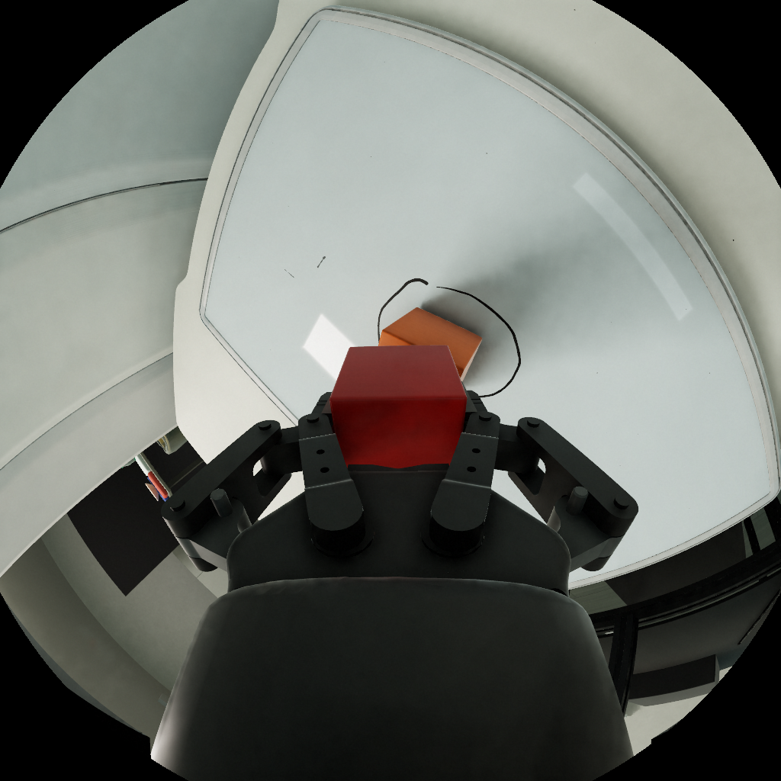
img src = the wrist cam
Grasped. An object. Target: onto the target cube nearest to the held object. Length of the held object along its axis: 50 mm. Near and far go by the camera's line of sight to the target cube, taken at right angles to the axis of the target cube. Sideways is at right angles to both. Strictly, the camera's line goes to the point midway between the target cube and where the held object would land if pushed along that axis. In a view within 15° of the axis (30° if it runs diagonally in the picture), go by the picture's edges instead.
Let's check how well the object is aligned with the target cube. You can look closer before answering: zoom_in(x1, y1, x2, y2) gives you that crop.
zoom_in(260, 240, 530, 510)
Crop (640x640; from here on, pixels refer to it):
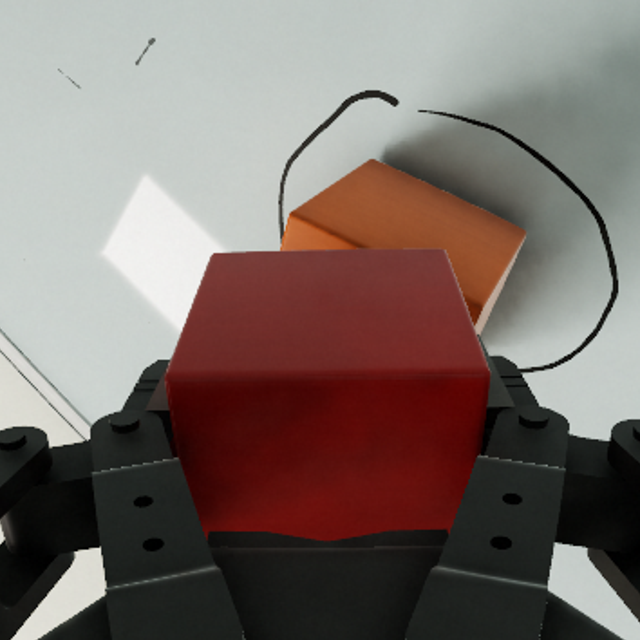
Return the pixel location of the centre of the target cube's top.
(352, 341)
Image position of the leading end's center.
(330, 350)
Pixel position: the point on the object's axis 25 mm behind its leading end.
(330, 414)
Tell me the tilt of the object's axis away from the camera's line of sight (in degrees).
30.1
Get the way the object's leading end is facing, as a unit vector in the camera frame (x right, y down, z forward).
[0.03, -0.51, 0.86]
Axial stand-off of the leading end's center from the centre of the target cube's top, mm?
12.8 mm
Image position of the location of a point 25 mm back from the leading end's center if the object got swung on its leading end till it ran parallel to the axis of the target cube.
(275, 408)
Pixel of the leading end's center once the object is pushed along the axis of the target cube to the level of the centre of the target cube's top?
(353, 325)
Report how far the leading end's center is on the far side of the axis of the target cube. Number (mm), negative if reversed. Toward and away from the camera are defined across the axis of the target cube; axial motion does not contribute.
-3.8
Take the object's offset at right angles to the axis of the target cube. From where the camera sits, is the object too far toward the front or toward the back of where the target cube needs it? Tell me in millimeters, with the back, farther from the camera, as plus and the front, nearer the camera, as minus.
-3.8 mm
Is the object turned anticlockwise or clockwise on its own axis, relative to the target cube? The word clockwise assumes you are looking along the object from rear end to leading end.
anticlockwise
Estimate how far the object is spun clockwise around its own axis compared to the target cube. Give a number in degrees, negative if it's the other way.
-17.8
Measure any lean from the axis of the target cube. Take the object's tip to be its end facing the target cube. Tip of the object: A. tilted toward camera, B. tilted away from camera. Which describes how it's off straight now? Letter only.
B
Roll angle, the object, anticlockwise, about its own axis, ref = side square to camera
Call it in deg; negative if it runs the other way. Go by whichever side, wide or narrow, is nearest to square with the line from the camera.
1.2
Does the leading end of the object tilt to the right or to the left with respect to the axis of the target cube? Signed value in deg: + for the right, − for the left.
-20.1
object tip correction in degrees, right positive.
20.1
